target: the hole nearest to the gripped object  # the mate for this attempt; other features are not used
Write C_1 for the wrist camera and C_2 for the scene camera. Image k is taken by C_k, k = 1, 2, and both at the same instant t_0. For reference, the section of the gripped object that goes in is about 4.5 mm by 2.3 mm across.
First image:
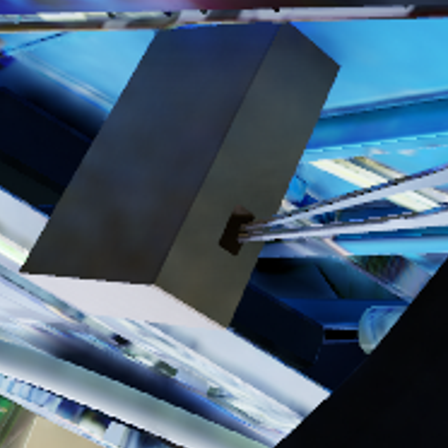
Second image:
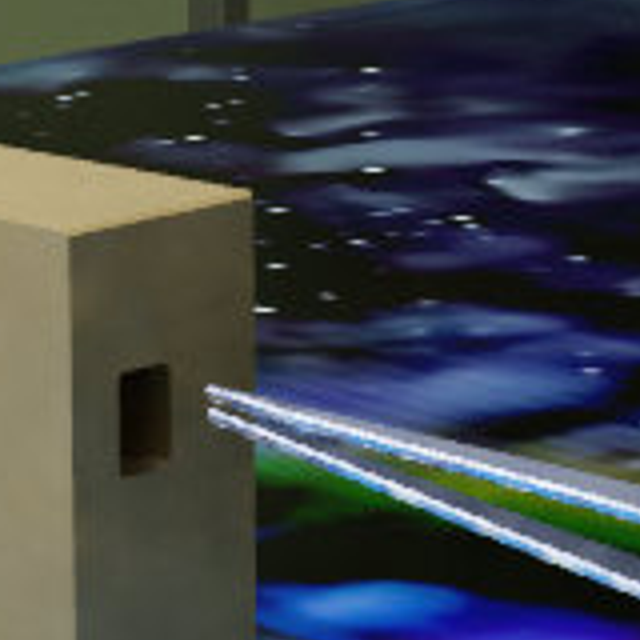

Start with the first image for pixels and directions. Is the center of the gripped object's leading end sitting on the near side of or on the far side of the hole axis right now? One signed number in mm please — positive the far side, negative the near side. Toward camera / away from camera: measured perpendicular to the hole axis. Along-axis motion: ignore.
-2

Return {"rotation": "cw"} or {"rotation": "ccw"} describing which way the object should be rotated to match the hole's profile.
{"rotation": "cw"}

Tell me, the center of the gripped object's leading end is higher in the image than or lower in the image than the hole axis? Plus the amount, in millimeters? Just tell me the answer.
0 mm

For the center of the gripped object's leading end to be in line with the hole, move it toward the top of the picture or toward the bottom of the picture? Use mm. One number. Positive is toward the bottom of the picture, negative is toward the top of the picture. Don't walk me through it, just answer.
0
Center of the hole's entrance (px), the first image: (236, 229)
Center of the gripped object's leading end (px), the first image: (240, 233)
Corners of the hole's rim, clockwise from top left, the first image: (236, 202), (255, 215), (236, 257), (217, 244)
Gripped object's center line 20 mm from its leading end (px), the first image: (333, 215)
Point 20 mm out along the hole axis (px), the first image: (330, 233)
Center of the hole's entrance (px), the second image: (144, 420)
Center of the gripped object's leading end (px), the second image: (210, 403)
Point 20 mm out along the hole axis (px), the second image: (394, 478)
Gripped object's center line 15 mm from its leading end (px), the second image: (415, 468)
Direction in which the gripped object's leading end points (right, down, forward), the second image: [-0.69, -0.28, 0.67]
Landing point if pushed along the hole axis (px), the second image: (166, 393)
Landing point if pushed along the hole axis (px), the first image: (224, 232)
